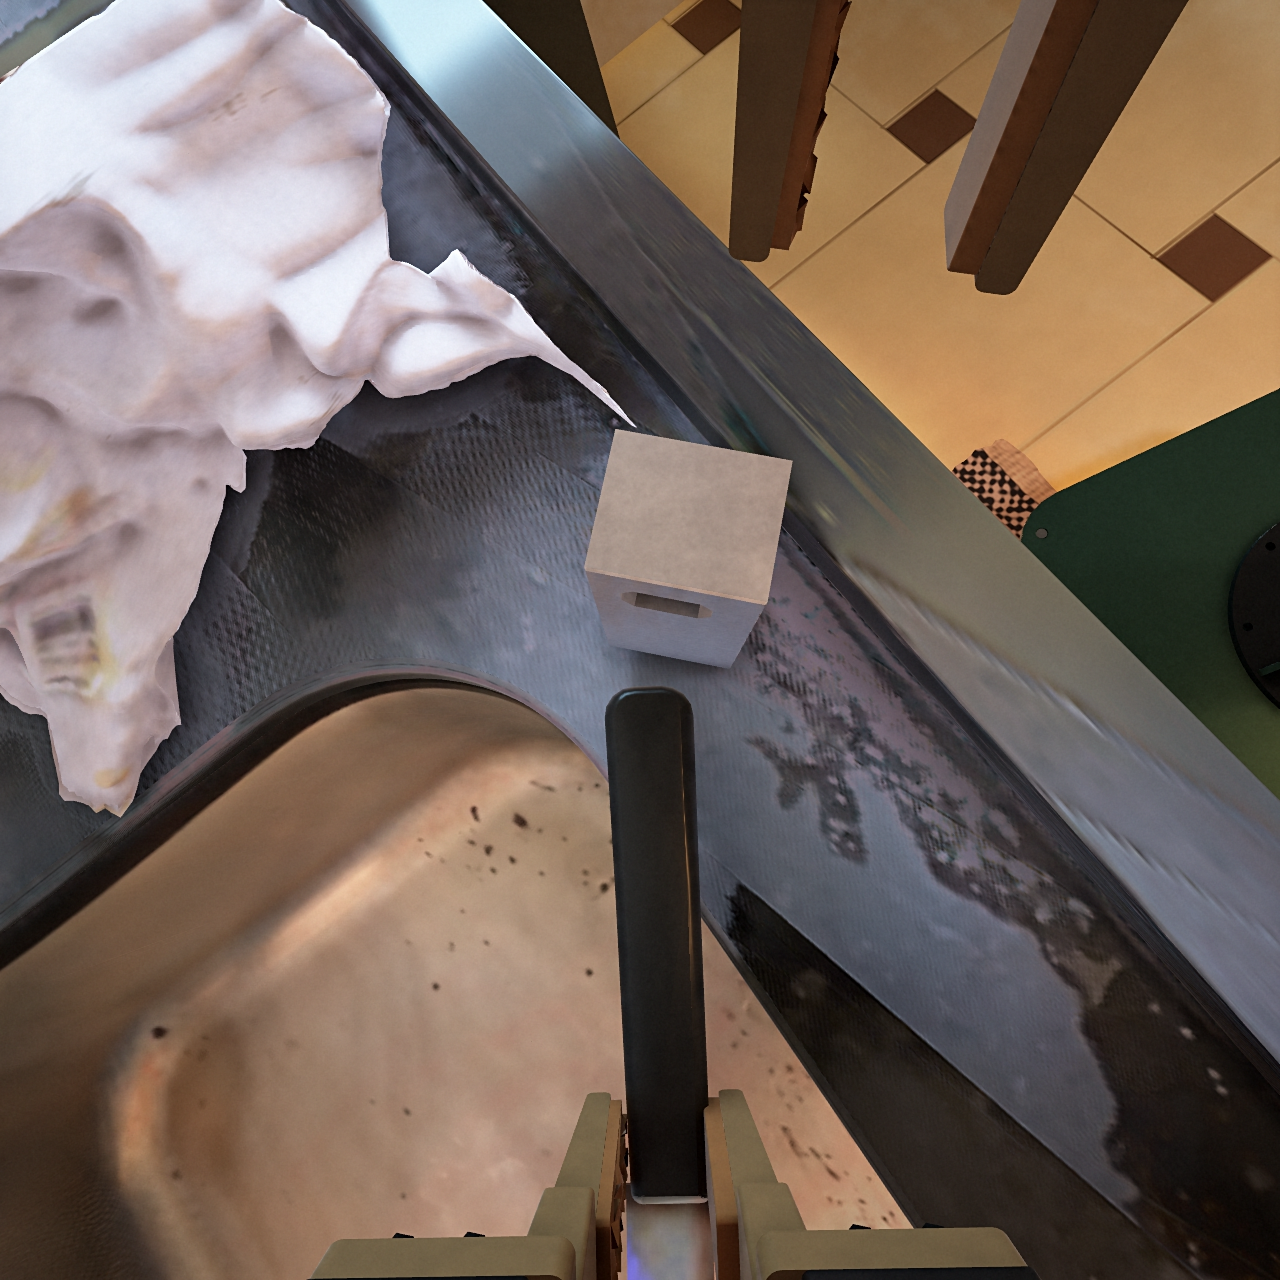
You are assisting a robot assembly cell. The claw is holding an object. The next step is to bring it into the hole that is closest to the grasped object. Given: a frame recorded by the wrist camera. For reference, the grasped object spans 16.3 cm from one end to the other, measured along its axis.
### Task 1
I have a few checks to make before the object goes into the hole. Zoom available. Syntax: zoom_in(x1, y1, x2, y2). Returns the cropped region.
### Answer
zoom_in(390, 430, 930, 970)
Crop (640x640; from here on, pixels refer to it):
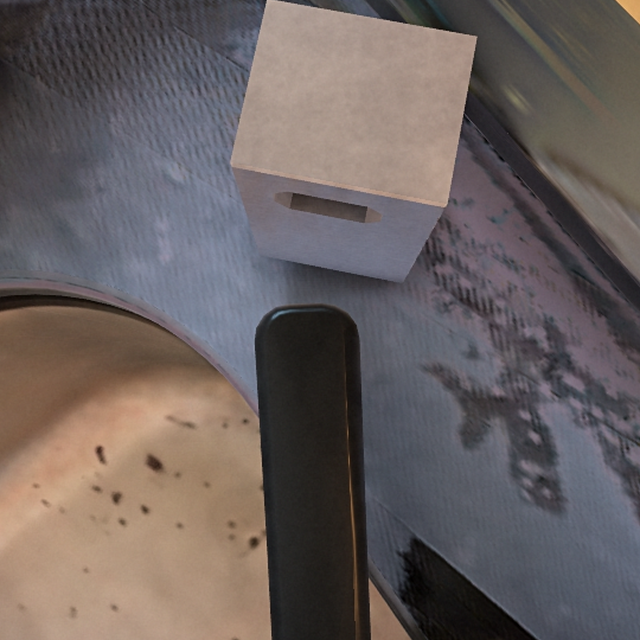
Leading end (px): [304, 306]
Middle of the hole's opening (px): [327, 207]
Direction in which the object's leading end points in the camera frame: [-0.04, -0.97, 0.26]
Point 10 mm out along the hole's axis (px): [316, 263]
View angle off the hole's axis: 76°
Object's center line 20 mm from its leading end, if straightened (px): [280, 422]
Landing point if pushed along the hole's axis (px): [324, 208]
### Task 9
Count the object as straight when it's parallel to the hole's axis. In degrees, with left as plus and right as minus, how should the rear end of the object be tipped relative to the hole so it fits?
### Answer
+14°
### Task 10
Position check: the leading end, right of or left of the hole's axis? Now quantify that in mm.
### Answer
0 mm
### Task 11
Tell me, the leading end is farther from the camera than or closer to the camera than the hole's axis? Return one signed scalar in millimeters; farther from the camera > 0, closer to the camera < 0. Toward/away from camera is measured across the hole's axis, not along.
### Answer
0
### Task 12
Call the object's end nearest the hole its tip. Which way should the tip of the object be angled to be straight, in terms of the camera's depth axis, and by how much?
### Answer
Toward the camera, 4°
